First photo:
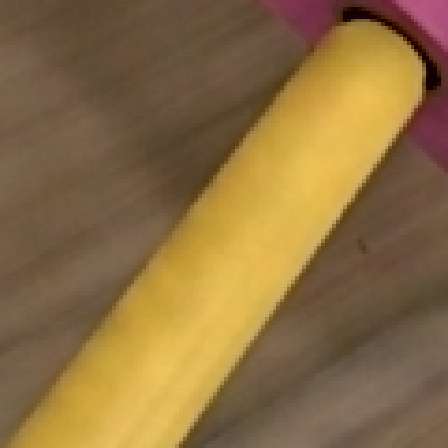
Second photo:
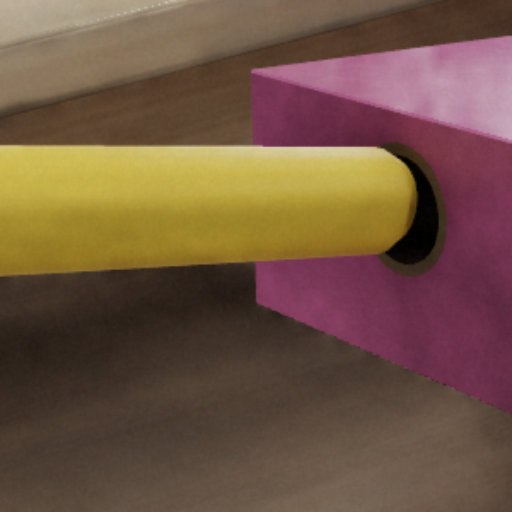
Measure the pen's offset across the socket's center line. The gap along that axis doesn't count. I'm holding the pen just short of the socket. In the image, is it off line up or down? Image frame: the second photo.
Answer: up
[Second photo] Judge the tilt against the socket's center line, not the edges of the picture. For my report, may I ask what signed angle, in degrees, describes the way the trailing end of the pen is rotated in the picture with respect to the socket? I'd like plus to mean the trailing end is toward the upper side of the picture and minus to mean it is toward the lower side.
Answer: +7.6°
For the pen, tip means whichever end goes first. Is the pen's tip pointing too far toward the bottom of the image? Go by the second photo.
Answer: Yes
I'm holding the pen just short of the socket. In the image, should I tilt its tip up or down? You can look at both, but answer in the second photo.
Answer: Up
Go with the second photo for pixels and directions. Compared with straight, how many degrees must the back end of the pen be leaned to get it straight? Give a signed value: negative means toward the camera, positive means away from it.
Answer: +1.8°
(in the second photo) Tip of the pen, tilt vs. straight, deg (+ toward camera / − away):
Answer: -1.8°
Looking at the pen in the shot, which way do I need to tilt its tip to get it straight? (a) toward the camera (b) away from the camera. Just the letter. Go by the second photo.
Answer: a
